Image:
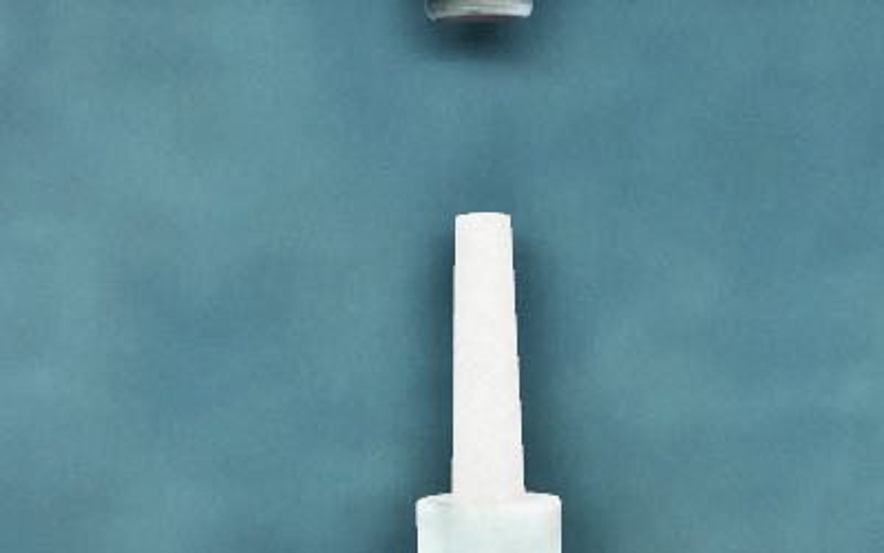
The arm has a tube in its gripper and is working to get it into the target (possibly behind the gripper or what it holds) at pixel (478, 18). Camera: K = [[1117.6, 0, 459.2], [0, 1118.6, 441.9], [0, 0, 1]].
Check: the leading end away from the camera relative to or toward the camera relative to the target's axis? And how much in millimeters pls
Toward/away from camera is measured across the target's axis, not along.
Hard to tell from this view: somewhere between 9 mm toward and 5 mm away. I'd look again from closer, or from another side.
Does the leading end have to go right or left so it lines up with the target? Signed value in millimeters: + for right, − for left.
0
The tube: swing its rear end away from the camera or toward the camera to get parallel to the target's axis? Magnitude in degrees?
away, 14°
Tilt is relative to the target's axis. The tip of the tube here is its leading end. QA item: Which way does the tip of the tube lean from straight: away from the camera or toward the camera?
The tip leans 14° away from the camera.
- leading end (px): [482, 217]
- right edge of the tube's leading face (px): [510, 216]
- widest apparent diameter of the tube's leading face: 55 px
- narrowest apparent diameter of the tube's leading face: 9 px
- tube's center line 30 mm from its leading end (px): [488, 491]
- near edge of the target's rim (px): [478, 14]
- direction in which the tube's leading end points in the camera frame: [-0.02, -1.00, -0.05]
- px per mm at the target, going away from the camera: 0.7
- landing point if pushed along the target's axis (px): [480, 18]
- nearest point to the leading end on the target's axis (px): [480, 217]
